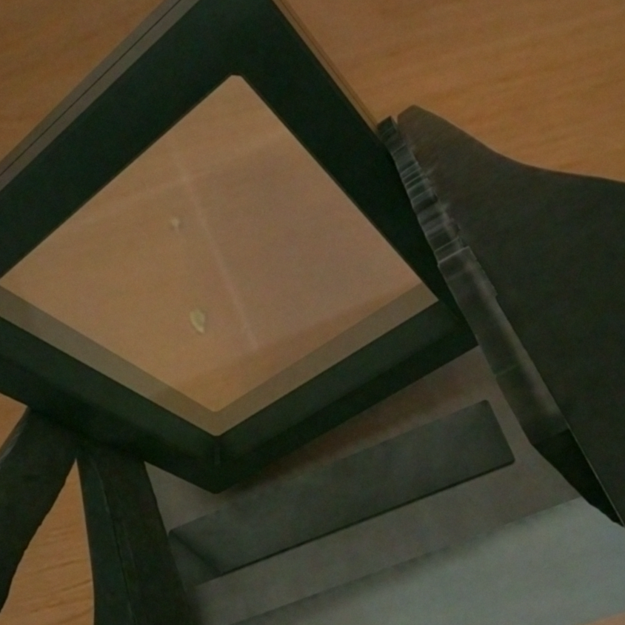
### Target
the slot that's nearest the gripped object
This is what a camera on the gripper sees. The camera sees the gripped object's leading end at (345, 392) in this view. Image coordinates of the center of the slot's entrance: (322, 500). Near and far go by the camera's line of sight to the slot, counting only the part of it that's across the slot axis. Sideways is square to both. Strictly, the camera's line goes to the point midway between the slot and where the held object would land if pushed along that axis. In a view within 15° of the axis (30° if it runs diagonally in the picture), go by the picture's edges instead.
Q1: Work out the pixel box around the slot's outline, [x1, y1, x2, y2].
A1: [160, 398, 516, 599]
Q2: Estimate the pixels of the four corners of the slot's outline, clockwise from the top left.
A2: (168, 530), (487, 398), (516, 462), (160, 599)
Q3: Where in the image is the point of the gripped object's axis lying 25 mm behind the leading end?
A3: (262, 328)
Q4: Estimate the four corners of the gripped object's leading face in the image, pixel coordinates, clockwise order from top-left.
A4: (214, 443), (491, 273), (519, 324), (216, 497)
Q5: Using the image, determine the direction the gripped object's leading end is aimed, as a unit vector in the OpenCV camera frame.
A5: [0.60, 0.51, 0.62]
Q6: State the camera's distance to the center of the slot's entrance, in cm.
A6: 11.9 cm
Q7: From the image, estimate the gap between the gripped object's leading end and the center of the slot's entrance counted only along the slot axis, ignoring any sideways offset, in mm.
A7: 9
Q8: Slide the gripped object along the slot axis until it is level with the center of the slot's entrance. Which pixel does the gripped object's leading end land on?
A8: (365, 420)
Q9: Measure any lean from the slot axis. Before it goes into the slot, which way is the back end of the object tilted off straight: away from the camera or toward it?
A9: The back end is tilted 3° toward the camera.
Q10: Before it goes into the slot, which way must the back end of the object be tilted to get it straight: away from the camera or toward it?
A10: The back end must be tilted 3° away from the camera.
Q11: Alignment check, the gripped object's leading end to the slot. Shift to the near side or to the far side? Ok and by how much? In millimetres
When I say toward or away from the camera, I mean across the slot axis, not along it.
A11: 9 mm to the near side
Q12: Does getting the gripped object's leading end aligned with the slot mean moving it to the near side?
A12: yes
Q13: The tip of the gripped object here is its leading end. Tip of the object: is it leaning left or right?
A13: Right.
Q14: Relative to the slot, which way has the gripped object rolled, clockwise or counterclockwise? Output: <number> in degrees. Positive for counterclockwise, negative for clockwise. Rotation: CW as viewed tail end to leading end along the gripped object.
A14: -1
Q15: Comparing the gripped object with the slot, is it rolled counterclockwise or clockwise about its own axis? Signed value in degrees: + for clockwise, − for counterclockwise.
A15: 1
